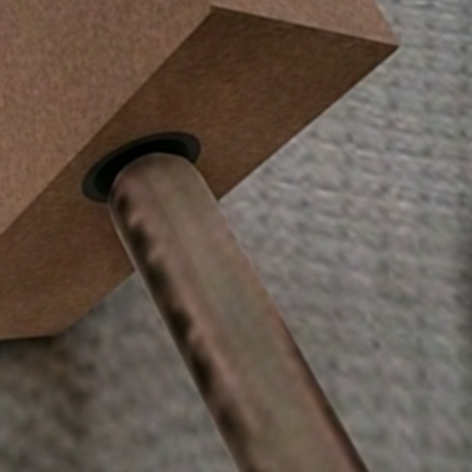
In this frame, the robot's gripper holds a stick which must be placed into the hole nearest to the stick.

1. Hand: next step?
Tilt the stick's tail end 5 degrees left and 9 degrees away from the camera, pivoting on its leading end. Then slide it straight in.
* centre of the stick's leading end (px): (144, 175)
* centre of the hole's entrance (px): (141, 169)
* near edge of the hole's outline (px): (132, 147)
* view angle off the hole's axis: 64 degrees
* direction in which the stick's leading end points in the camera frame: [-0.35, -0.79, 0.51]
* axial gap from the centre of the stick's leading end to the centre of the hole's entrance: 1 mm
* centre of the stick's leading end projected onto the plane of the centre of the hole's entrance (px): (142, 170)
